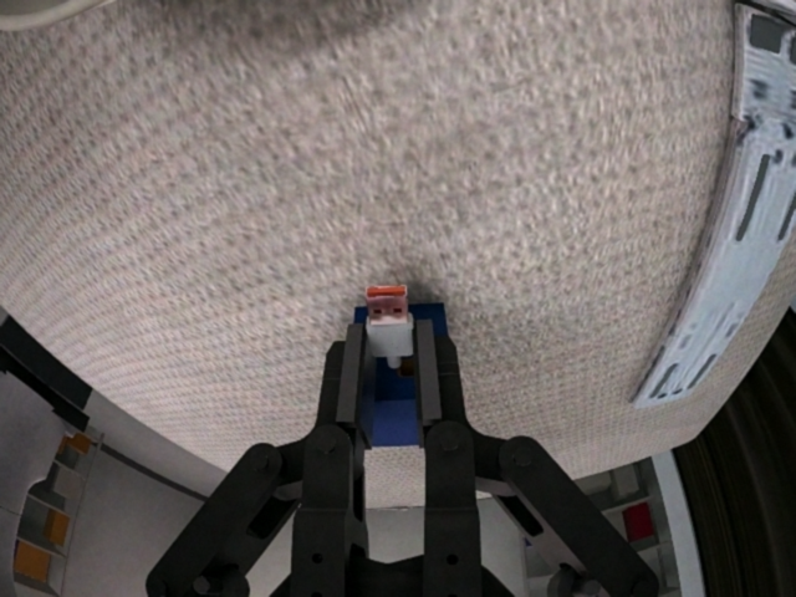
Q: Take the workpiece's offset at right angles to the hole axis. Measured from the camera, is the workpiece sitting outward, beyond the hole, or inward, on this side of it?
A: Inward
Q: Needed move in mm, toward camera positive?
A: -2 mm
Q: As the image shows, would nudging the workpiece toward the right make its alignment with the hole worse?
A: No
